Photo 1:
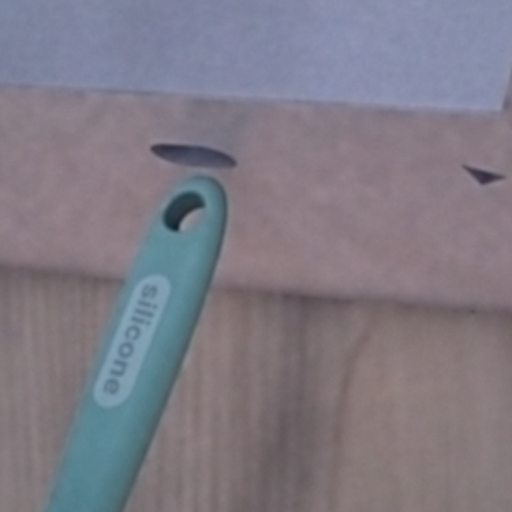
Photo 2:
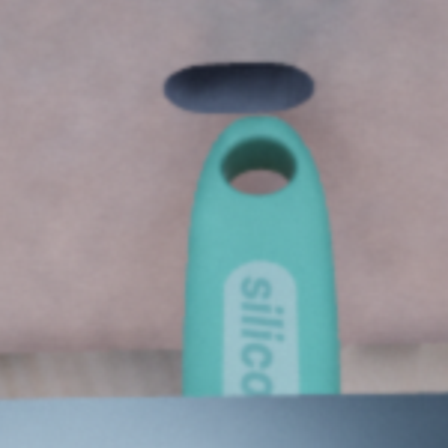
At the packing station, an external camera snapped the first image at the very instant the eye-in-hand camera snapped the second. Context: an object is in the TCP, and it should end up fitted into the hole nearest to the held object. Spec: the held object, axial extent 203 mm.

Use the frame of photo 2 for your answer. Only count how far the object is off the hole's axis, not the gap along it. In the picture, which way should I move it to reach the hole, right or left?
left
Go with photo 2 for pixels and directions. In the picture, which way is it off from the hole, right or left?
right
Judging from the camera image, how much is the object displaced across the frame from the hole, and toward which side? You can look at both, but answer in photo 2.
2 mm toward the right
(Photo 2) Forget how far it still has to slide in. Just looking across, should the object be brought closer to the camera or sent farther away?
closer
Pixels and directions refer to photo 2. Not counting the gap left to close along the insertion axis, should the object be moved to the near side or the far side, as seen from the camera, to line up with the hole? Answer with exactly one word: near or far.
near
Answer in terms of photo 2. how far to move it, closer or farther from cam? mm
closer, 3 mm
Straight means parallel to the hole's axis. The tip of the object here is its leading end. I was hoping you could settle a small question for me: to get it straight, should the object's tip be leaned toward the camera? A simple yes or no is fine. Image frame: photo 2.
Yes
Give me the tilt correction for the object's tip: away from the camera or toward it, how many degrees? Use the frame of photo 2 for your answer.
Toward the camera, 6°
